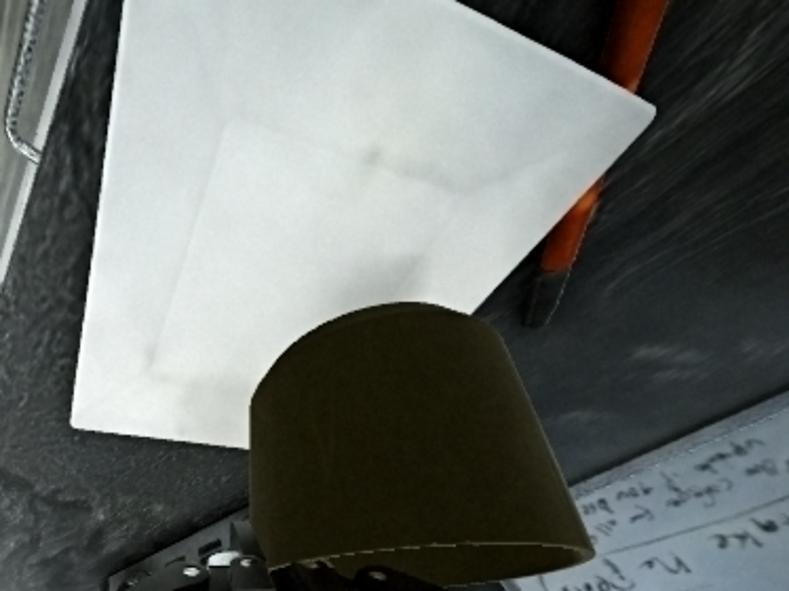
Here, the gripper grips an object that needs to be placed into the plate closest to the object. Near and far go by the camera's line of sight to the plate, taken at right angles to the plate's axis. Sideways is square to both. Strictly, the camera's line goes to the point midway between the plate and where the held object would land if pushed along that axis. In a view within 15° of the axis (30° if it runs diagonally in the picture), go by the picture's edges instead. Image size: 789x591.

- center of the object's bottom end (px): [357, 371]
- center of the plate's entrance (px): [296, 303]
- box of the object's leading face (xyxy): [266, 298, 466, 418]
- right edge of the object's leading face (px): [467, 331]
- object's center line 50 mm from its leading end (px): [376, 472]
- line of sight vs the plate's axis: 37°
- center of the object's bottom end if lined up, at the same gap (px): [315, 341]
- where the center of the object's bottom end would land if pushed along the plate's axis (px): [337, 333]
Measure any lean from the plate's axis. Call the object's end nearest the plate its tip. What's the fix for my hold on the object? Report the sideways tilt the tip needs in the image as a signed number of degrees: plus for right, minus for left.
-13°
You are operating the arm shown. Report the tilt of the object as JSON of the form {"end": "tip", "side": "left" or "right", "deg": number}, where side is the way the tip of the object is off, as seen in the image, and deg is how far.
{"end": "tip", "side": "right", "deg": 13}
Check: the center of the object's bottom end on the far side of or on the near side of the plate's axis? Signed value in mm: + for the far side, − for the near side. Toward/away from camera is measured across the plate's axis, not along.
29.2
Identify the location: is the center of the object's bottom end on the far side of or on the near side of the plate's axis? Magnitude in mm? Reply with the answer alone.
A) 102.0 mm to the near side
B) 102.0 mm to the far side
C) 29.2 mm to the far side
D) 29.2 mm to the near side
C
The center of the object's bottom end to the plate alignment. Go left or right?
left
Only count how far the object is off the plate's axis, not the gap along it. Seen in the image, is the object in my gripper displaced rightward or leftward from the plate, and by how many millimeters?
Rightward, 9.0 mm
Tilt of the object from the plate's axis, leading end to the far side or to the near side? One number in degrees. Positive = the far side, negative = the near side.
-8
